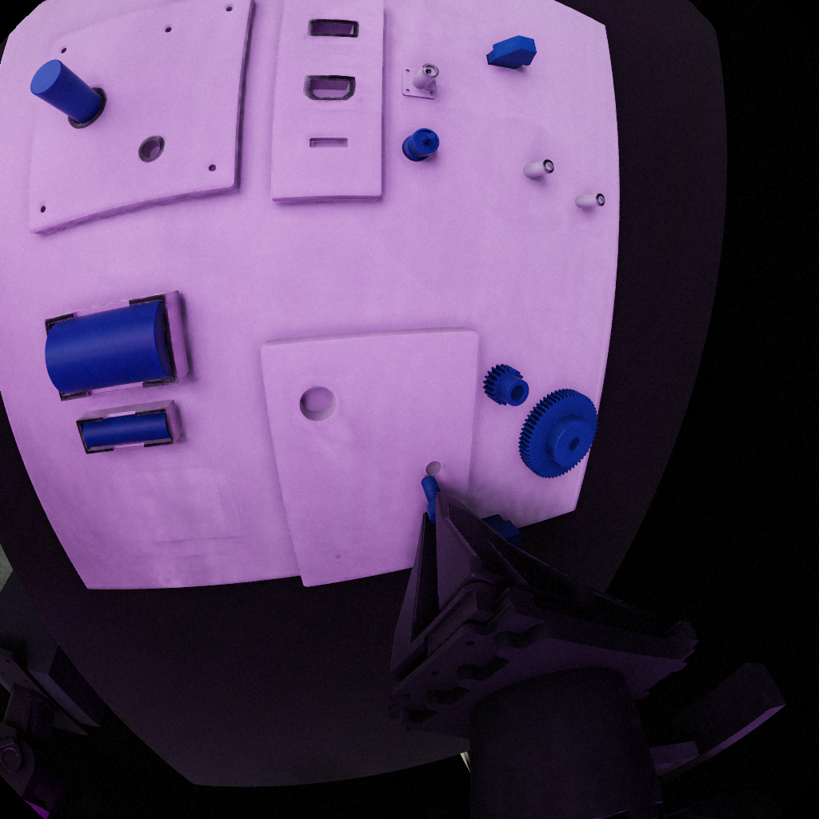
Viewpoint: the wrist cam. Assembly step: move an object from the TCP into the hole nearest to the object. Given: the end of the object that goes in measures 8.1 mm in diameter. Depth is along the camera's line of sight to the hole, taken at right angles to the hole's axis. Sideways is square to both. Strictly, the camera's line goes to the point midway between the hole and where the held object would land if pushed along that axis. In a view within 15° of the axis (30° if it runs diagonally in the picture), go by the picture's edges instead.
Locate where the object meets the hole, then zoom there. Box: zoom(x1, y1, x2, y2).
zoom(370, 420, 470, 520)
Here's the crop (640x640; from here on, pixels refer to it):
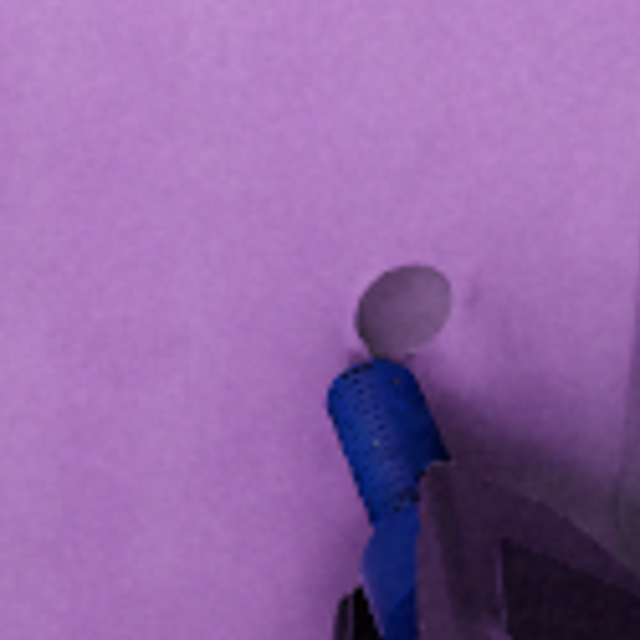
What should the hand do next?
Swing the object's rear end 8° right and 3° to the near side, pivoting on its leading end. Move the object 0.64 cm right and 0.27 cm to the near side. Then push it straight in.
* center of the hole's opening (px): (405, 310)
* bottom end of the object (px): (371, 393)
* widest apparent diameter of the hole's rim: 103 px
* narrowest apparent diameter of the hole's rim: 81 px
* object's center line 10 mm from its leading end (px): (401, 468)
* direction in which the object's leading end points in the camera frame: [-0.21, -0.47, 0.85]
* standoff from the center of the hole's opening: 0.34 cm
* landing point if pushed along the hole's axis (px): (358, 373)
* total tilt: 8°
